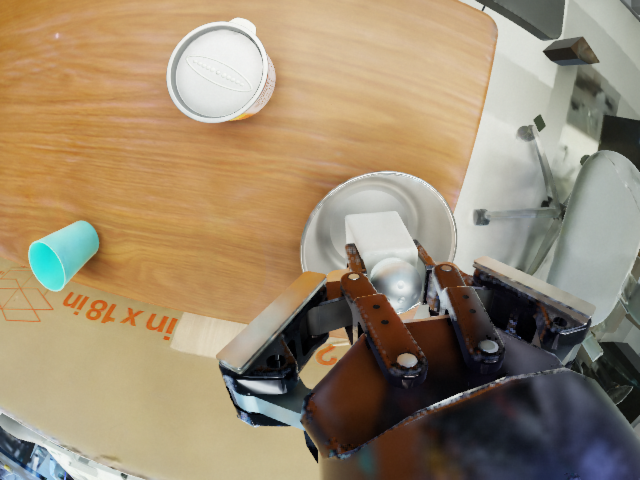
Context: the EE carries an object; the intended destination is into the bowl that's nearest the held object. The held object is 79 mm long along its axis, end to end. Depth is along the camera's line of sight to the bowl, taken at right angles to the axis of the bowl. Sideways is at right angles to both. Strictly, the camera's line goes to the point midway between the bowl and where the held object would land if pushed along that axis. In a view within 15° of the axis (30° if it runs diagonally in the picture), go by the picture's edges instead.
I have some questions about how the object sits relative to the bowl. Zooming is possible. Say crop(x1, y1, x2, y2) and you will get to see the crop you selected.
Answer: crop(190, 60, 550, 420)
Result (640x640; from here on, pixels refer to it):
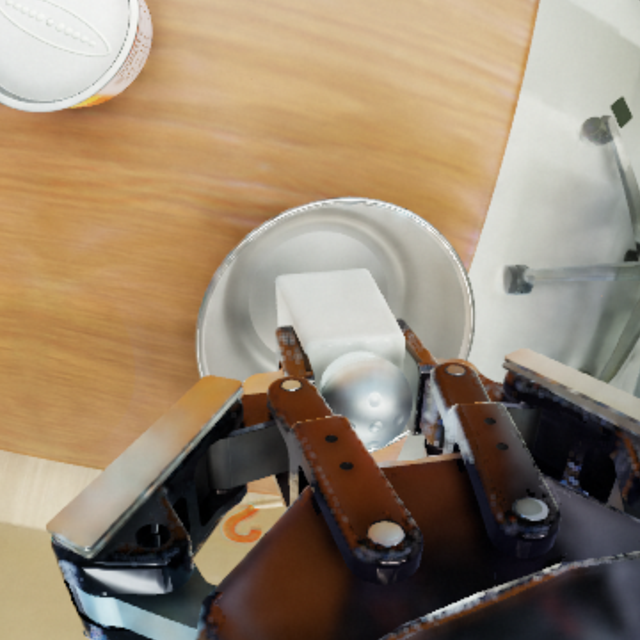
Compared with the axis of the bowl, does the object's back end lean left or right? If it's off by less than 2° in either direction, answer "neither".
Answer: neither
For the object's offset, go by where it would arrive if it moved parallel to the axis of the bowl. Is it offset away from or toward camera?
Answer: Toward
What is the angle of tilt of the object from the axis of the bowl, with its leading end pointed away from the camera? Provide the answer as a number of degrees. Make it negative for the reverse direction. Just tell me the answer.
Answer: 2.4
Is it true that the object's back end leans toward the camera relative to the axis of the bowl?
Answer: Yes
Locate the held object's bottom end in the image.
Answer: (323, 315)
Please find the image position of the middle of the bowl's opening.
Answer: (343, 344)
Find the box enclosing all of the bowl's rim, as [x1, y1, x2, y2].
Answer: [201, 204, 470, 457]
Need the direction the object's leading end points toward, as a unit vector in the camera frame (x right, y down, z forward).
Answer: [-0.01, -0.36, 0.93]
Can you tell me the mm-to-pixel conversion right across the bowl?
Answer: 2.5
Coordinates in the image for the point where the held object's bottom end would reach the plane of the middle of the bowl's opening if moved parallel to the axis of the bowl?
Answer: (320, 309)
